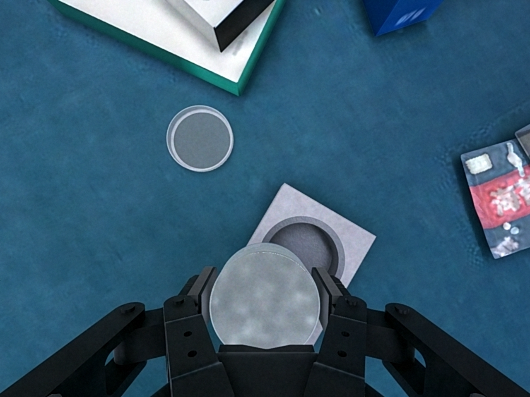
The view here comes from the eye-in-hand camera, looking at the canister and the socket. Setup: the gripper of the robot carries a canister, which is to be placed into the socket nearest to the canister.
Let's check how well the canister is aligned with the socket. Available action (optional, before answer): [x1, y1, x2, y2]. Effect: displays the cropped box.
[130, 157, 370, 397]
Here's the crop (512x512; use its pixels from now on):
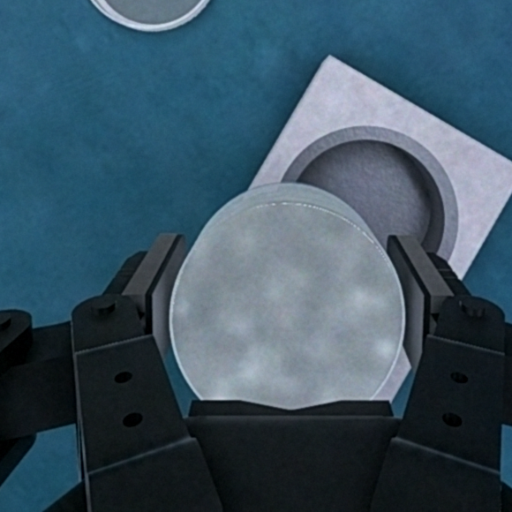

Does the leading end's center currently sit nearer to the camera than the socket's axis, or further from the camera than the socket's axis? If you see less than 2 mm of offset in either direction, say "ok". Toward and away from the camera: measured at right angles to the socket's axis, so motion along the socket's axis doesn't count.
ok

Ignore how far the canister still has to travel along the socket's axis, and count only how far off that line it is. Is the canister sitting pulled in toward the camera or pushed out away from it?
Pushed out away from the camera, 1 mm.

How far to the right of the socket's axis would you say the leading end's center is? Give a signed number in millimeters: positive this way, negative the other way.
-30

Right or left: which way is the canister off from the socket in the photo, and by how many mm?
Left, 30 mm
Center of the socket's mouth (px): x=365, y=218
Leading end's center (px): x=286, y=274
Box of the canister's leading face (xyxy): [193, 182, 378, 367]
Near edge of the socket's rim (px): x=343, y=142
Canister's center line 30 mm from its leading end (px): x=287, y=318
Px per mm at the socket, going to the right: 2.7
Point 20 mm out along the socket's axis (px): x=375, y=233
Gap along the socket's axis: 32 mm
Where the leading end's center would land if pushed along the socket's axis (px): x=286, y=243
